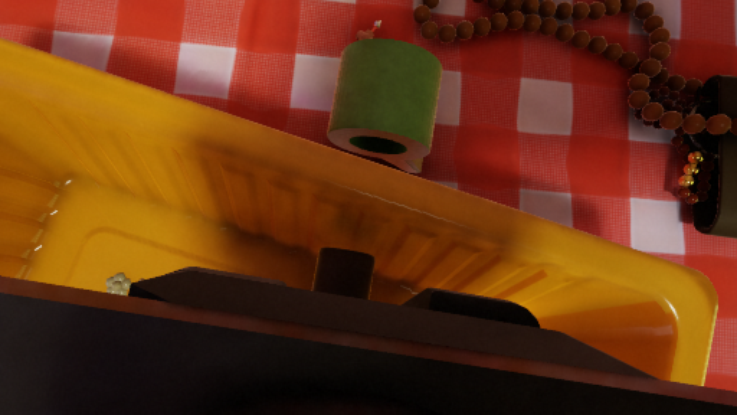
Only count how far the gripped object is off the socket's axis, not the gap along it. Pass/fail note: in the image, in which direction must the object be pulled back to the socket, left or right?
Right
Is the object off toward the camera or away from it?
toward
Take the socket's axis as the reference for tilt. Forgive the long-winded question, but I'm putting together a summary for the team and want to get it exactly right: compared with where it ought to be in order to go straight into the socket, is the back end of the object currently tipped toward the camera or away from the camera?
Toward
